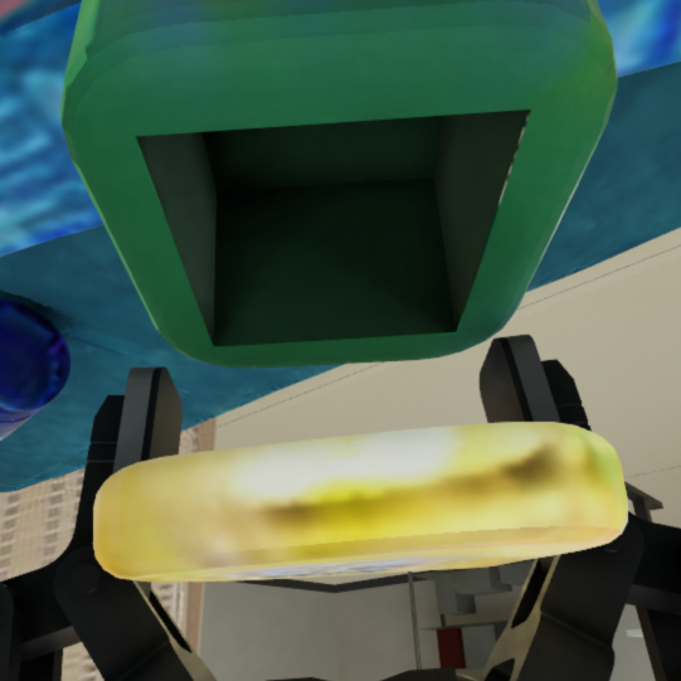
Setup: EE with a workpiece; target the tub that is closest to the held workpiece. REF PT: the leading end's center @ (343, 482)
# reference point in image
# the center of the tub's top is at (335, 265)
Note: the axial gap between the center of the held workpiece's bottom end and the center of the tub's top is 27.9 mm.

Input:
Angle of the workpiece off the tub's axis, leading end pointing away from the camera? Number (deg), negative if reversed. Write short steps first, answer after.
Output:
Leading end at (343, 482)
10 mm back along its center line: (347, 538)
If it were straight, that would be at (346, 537)
The difference has a component of 1.4 px further from the camera
At about 1.14 px/mm, that's 1.4 / 1.14 = 1.2 mm
Its rear end leans asin(1.2 / 10) = 7° that way, so its leading end points nearer to the camera
Answer: -7
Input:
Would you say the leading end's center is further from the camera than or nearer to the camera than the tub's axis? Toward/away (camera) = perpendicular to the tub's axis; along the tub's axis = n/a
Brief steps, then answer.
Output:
Leading end at (343, 482), tub at (335, 265)
Gap along the axis ≈ 27.9 mm
Pushed straight on, it lands at (335, 345)
Its miss has a component of 79.1 px further from the camera
Scale that way ≈ 2.89 px/mm
Offset = 79.1 / 2.89 = 27.4 mm
Answer: further
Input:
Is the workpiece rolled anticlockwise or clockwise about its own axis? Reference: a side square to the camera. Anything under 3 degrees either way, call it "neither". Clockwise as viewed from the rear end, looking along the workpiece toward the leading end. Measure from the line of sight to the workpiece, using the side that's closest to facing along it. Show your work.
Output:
Across its leading end, its midline runs from (153, 492) to (535, 471)
Square to the camera, that would run from (155, 493) to (537, 470)
So it's rolled about 2° clockwise
Answer: neither
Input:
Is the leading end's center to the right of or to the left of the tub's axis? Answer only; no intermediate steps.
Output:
left
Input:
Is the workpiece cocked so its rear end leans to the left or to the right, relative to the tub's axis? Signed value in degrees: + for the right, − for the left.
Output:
0
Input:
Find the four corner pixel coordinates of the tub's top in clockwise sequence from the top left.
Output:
(38, 81), (644, 42), (489, 360), (182, 376)
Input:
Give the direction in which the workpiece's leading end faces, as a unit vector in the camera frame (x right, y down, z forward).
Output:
[-0.05, -0.96, 0.28]
